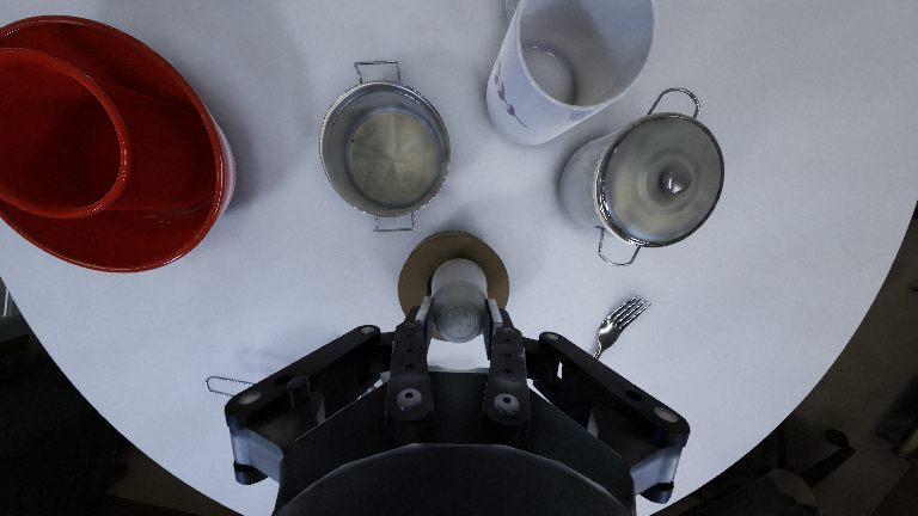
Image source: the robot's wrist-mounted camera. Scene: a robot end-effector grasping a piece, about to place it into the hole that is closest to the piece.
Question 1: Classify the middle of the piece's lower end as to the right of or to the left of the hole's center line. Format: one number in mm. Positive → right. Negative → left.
+4.7

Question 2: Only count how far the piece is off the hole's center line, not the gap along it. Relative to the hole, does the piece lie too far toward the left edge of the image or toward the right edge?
It lies too far toward the right edge.

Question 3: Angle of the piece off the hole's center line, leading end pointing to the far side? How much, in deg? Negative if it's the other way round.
-0.3

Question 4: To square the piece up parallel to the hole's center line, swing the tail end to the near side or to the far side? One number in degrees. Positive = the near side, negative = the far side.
+0.3

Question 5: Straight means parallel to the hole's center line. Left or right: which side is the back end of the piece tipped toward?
Left

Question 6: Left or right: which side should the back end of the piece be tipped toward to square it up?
Right

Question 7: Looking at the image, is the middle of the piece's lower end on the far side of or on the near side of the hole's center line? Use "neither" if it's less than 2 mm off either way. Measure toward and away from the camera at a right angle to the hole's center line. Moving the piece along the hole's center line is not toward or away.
Near side

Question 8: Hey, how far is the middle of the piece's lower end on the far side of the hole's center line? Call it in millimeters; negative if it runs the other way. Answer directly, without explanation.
-7.7
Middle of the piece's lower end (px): [459, 284]
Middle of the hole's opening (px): [454, 290]
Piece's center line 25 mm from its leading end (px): [459, 295]
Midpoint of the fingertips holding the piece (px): [459, 310]
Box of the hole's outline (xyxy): [426, 263, 482, 317]
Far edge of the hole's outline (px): [458, 316]
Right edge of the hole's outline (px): [482, 286]
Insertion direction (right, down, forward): [-0.06, -0.20, 0.98]
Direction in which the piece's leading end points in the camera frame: [0.00, -0.22, 0.98]

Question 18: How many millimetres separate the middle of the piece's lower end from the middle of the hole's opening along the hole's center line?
Unclear from this far: about 0 to 15 mm. A closer look would help.
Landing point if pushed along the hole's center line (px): [458, 281]
